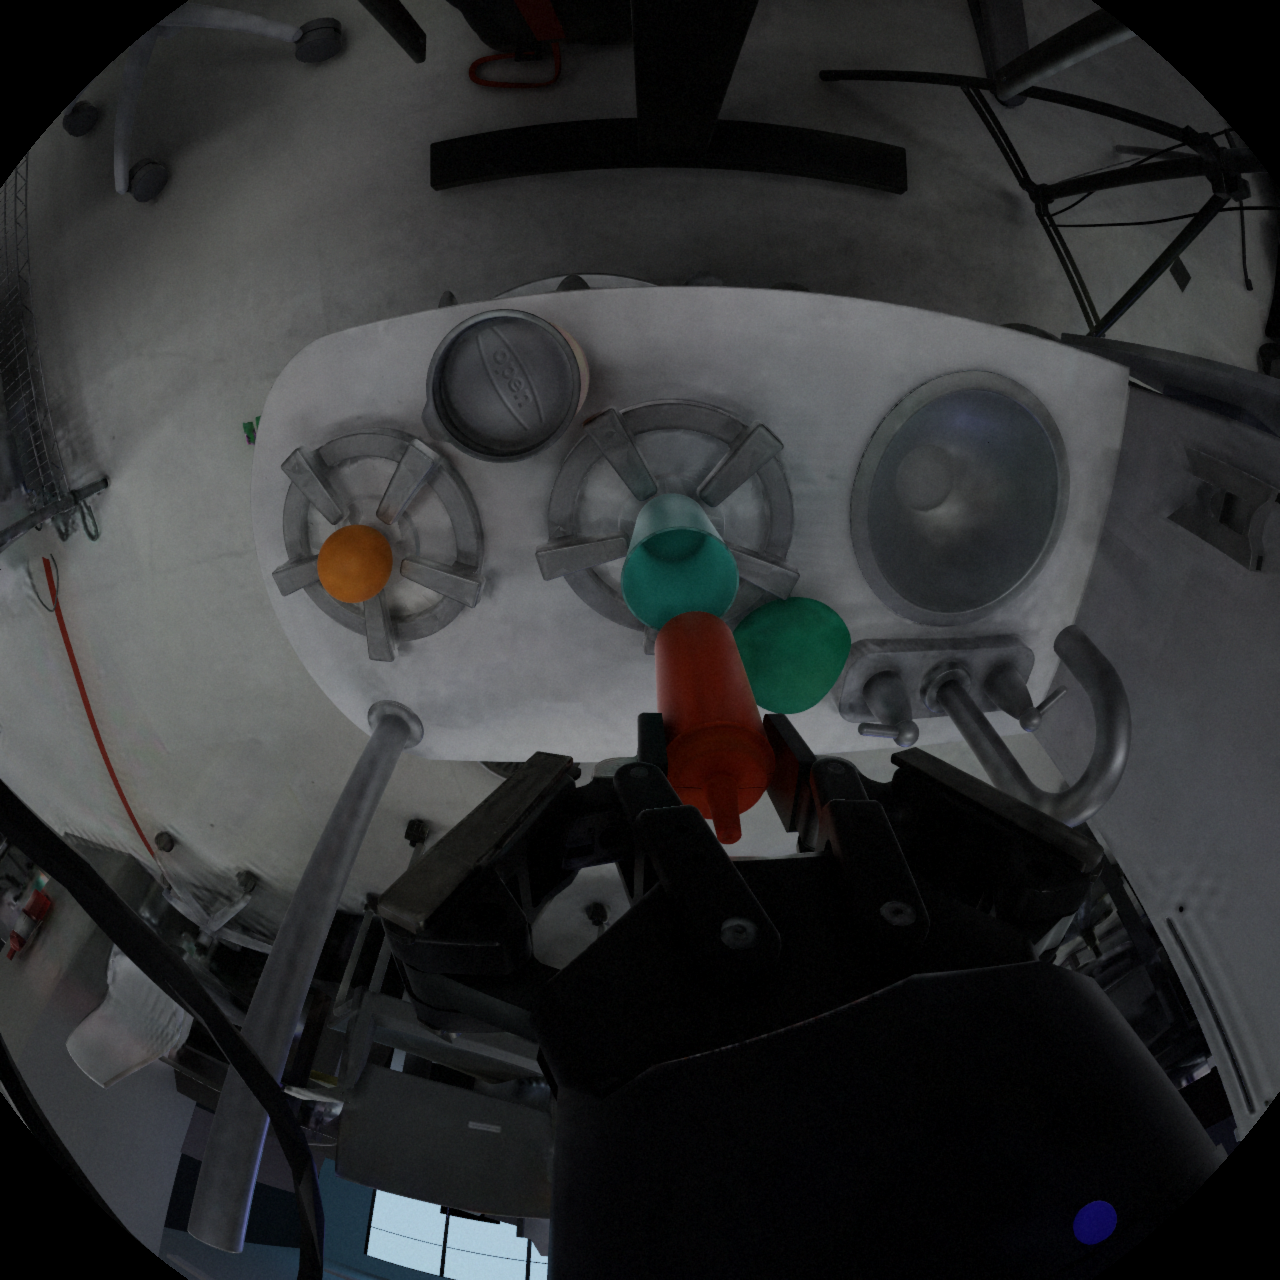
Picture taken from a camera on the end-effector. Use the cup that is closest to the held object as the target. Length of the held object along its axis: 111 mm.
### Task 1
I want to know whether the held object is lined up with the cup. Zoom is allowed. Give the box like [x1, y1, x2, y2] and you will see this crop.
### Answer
[390, 460, 890, 960]
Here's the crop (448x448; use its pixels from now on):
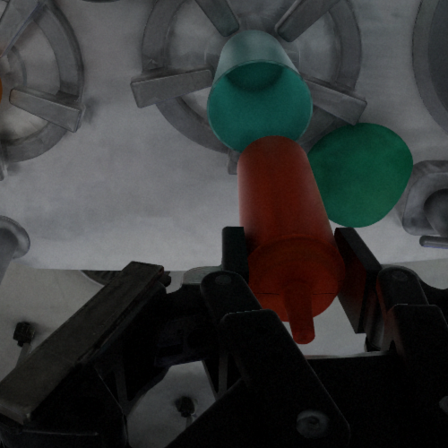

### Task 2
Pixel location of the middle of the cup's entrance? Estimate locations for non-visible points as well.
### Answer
(260, 110)

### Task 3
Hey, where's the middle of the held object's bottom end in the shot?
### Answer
(273, 168)

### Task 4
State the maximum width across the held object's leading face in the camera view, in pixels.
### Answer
72 px

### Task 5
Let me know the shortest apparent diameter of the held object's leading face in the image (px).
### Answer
65 px

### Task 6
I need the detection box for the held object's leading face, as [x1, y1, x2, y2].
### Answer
[237, 134, 308, 199]

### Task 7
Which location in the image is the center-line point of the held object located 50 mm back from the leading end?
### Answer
(283, 223)

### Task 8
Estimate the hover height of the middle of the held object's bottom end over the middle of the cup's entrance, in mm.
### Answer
2.4 mm

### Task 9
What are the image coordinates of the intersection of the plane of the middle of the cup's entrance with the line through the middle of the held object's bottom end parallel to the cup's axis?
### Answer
(272, 165)

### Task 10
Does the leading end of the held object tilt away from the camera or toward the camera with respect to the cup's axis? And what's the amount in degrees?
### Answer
Away, 7 degrees

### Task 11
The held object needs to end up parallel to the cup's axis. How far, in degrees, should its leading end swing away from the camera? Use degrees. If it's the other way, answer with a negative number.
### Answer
-7

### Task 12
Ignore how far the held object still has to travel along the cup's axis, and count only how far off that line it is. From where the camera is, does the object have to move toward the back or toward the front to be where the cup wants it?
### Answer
front
